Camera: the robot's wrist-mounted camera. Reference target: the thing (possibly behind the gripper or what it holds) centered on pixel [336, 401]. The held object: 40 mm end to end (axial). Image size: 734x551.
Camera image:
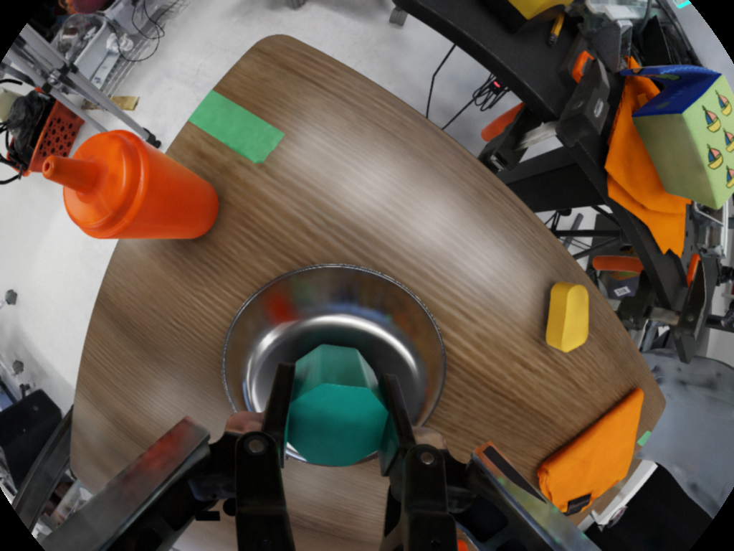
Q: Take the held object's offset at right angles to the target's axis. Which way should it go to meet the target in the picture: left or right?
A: Right
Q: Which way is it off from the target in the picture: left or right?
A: Left
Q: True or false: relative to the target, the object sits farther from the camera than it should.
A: False
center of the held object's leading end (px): (333, 381)
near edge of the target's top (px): (332, 315)
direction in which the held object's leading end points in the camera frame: [-0.14, -0.10, 0.98]
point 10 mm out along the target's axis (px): (337, 411)
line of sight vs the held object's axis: 26°
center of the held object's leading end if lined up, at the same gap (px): (336, 404)
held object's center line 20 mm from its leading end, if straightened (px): (334, 401)
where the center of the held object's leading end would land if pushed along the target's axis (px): (332, 378)
